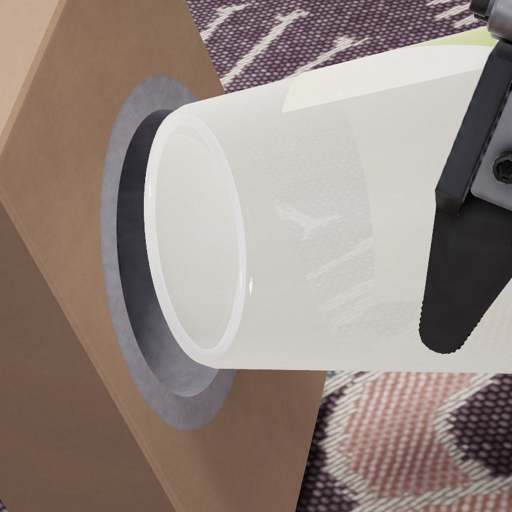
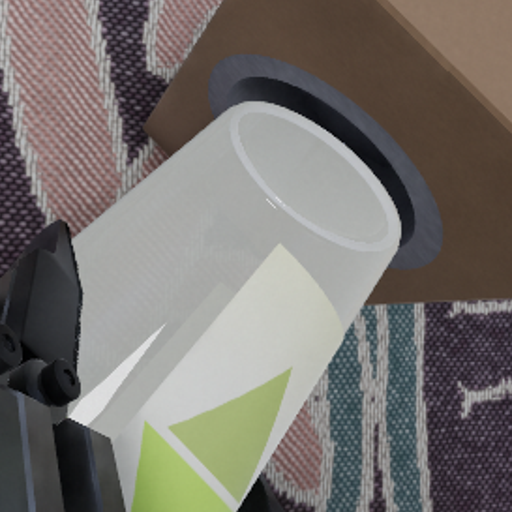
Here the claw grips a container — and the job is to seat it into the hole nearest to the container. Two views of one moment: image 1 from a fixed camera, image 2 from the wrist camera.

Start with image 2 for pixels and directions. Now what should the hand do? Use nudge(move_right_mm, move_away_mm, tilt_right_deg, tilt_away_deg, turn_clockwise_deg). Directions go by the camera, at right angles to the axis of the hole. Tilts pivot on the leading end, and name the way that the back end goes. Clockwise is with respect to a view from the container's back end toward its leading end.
nudge(-0.3, 3.0, -3, -1, 0)
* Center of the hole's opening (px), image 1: (179, 252)
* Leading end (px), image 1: (189, 241)
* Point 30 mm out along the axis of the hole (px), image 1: (313, 240)
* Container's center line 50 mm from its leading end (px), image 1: (421, 210)
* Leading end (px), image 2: (308, 172)
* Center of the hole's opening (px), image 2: (312, 166)
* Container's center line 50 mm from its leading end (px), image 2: (186, 317)
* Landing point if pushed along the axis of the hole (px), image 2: (316, 163)
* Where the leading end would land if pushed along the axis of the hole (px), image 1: (174, 243)
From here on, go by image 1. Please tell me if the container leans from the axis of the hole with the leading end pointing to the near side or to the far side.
Near side
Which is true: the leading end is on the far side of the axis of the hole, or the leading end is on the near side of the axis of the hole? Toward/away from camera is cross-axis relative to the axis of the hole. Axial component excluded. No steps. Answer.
Near side
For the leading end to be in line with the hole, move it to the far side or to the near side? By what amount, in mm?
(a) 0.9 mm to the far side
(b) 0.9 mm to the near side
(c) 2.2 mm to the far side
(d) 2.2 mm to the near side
c
